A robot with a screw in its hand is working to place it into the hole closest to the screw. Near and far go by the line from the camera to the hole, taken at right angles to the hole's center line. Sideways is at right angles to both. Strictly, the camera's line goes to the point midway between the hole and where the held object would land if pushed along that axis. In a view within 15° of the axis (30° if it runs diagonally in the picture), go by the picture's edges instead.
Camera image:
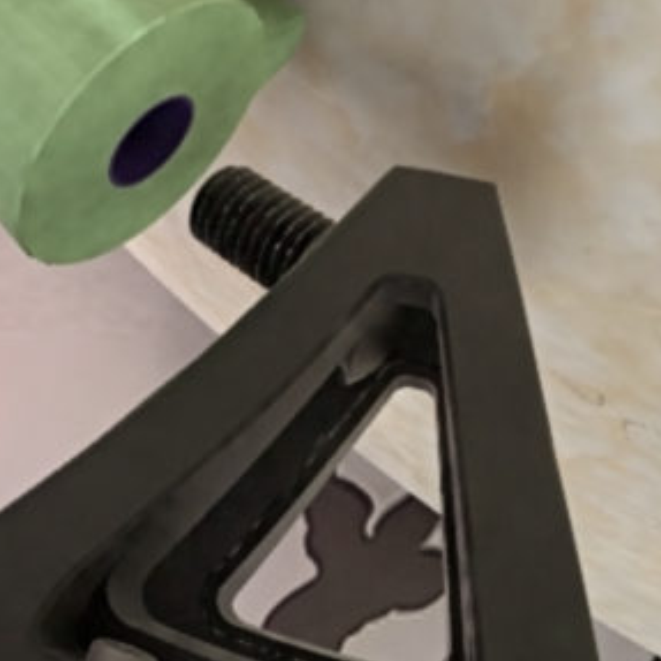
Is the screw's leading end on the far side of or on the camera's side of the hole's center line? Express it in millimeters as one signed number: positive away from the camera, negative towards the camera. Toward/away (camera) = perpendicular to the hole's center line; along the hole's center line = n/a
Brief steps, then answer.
Leading end at (215, 201), hole at (152, 142)
Gap along the axis ≈ 12.3 mm
Pushed straight in, it lands at (160, 152)
Its miss has a component of 12.8 px away from the camera
Scale that way ≈ 2.67 px/mm
Offset = 12.8 / 2.67 = 4.8 mm
Answer: 4.8

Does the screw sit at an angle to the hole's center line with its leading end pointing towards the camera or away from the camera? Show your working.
If it were straight, the screw would be seen about 71° from end-on
It's seen about 58° from end-on
Its rear end leans 71 - 58 = 13° towards the camera, so its leading end points away from the camera
Answer: away

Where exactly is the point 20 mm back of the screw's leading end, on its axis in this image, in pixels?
(316, 267)

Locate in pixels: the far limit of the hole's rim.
(168, 156)

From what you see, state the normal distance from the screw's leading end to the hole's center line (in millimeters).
4.8
